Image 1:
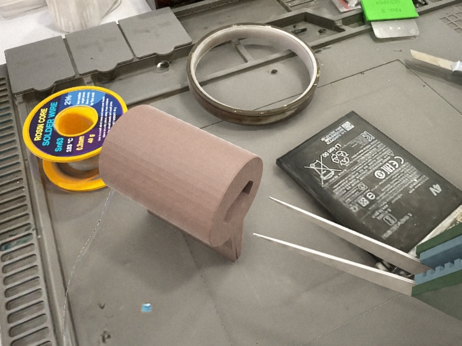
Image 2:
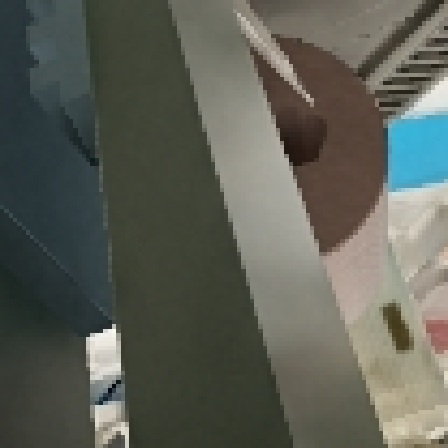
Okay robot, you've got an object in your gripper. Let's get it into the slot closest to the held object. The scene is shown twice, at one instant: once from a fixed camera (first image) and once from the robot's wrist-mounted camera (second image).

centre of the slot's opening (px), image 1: (238, 202)
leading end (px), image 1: (261, 214)
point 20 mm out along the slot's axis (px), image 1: (283, 225)
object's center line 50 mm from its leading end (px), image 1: (388, 267)
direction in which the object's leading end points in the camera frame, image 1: [-0.92, -0.37, 0.15]
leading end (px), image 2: (249, 119)
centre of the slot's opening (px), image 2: (257, 147)
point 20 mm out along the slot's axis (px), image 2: (244, 96)
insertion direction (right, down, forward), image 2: [0.20, 0.47, 0.86]
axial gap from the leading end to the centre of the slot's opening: 10.4 mm
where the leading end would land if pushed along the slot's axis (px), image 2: (256, 144)
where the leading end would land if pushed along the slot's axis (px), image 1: (238, 202)

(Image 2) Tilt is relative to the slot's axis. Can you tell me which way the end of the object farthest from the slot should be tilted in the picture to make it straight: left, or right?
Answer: Right

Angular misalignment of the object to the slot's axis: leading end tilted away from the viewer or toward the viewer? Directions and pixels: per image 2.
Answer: toward

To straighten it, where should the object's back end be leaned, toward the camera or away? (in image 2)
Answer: It should be leaned toward the camera.

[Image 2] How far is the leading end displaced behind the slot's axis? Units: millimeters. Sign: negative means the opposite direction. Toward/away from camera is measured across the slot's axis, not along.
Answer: 0.5

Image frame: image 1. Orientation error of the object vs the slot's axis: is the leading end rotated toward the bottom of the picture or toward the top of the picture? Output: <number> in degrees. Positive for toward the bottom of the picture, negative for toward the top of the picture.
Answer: 5

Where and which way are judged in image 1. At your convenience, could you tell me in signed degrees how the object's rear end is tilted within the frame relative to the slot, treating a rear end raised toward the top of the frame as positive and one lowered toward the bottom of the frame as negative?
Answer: +5°
